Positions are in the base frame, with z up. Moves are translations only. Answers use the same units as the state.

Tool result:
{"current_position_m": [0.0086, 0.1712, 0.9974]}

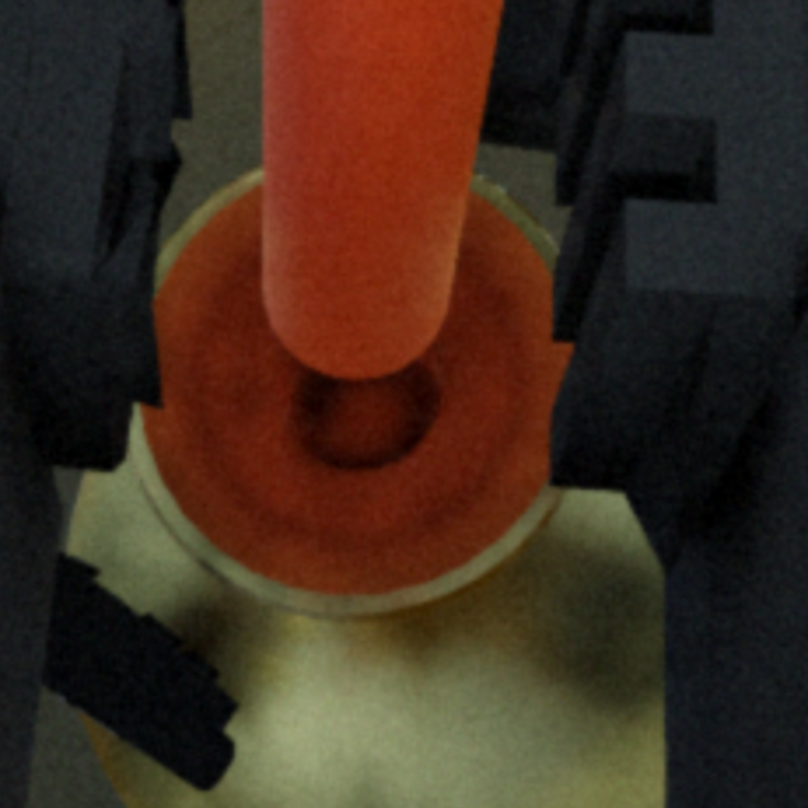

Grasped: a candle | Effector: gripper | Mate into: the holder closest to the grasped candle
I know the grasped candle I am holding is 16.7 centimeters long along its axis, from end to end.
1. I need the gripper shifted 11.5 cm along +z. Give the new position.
[0.0086, 0.1712, 1.1124]
